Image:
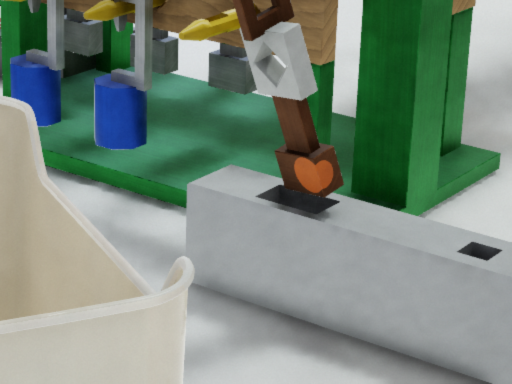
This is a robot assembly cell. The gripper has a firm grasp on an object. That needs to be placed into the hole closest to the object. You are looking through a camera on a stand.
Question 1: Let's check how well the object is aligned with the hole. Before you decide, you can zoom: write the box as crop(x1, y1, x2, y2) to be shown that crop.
crop(220, 20, 490, 290)
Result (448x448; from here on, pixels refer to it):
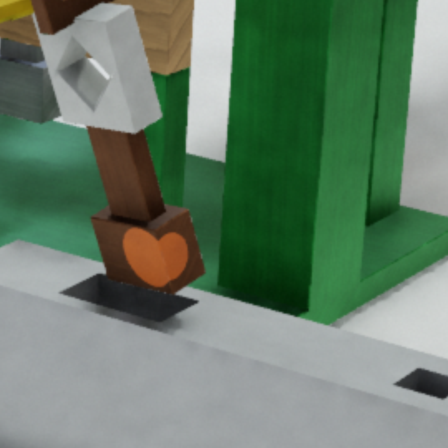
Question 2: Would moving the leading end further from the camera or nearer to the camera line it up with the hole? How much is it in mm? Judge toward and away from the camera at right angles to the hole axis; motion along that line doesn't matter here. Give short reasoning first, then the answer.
Leading end at [156, 276], hole at [128, 297]
Gap along the axis ≈ 6.8 mm
Pushed straight in, it lands at [155, 307]
Its miss has a component of 8.7 px nearer to the camera
Scale that way ≈ 1.75 px/mm
Offset = 8.7 / 1.75 = 5.0 mm
So: Further, 5.0 mm
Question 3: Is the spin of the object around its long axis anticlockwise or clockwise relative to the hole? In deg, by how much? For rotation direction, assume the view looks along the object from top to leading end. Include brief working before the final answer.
Across its leading end, its midline runs from [140, 288] to [173, 265]
Matched to the hole, that would run from [144, 288] to [169, 265]
So it's rolled about 13° clockwise
So: Clockwise, 13°
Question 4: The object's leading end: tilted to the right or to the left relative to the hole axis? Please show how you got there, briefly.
Leading end at [156, 276]
50 mm back along its center line: [94, 56]
If it were straight, that would be at [169, 42]
The difference has a component of 74.1 px to the left
At about 5.04 px/mm, that's 74.1 / 5.04 = 14.7 mm
Its top leans asin(14.7 / 50) = 17° that way, so its leading end points to the right
So: Right
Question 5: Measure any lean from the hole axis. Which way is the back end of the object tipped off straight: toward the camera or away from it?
The back end is tipped toward the camera.
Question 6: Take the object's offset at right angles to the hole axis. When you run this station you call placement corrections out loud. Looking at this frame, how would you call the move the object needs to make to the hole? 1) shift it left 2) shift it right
1
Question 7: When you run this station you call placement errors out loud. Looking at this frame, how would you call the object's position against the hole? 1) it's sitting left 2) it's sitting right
2
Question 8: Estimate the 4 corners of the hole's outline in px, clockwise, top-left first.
[57, 293], [99, 272], [200, 301], [159, 322]
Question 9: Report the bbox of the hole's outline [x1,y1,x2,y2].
[57, 272, 200, 322]
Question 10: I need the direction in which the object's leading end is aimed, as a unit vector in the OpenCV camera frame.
[0.26, 0.87, 0.41]
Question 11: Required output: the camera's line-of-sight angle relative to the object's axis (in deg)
65°
